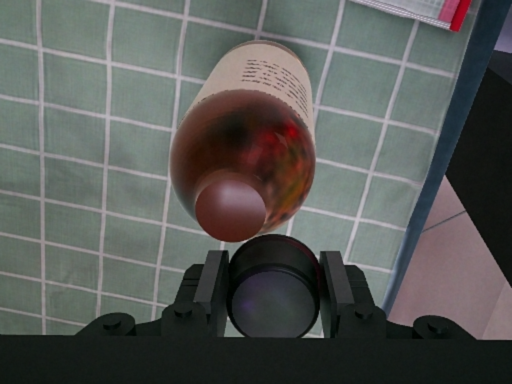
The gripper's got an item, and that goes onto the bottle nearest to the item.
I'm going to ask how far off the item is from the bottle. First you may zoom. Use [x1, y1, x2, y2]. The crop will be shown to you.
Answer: [140, 90, 400, 350]
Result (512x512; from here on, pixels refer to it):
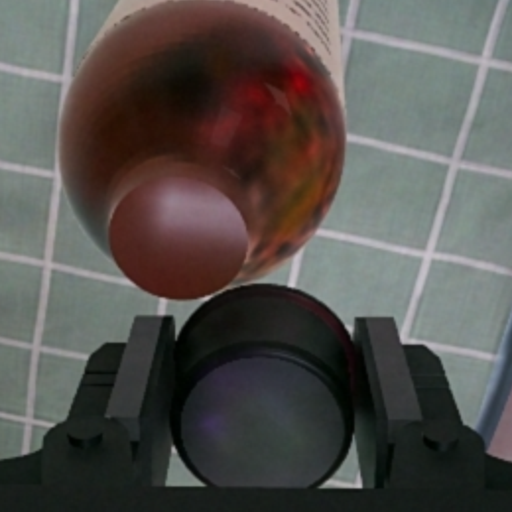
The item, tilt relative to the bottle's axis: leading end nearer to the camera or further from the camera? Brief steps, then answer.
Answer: Leading end at (264, 367)
20 mm back along its center line: (261, 426)
If it were straight, that would be at (258, 439)
The difference has a component of 12.4 px nearer to the camera
At about 4.86 px/mm, that's 12.4 / 4.86 = 2.6 mm
Its back end leans asin(2.6 / 20) = 7° that way, so its leading end points further from the camera
Answer: further
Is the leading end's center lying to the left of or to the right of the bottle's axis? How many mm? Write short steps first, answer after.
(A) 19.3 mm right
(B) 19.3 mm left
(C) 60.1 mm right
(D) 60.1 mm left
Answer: Leading end at (264, 367), bottle at (178, 240)
Gap along the axis ≈ 13.9 mm
Pushed straight on, it lands at (267, 325)
Its miss has a component of 101.6 px to the right
Scale that way ≈ 5.26 px/mm
Offset = 101.6 / 5.26 = 19.3 mm
Answer: A
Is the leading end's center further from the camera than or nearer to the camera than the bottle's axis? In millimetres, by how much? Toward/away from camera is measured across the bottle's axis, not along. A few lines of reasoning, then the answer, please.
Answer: Leading end at (264, 367), bottle at (178, 240)
Gap along the axis ≈ 13.9 mm
Pushed straight on, it lands at (267, 325)
Its miss has a component of 69.5 px further from the camera
Scale that way ≈ 4.5 px/mm
Offset = 69.5 / 4.5 = 15.4 mm
Answer: further, 15.4 mm
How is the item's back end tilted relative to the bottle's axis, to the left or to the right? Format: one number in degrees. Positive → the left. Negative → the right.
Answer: 0
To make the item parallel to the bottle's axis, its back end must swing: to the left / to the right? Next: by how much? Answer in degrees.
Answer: 0°
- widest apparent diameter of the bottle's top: 141 px
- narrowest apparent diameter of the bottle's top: 122 px
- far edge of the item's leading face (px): (250, 446)
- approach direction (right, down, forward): [0.08, -0.44, 0.89]
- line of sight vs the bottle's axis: 30°
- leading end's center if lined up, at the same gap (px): (168, 278)
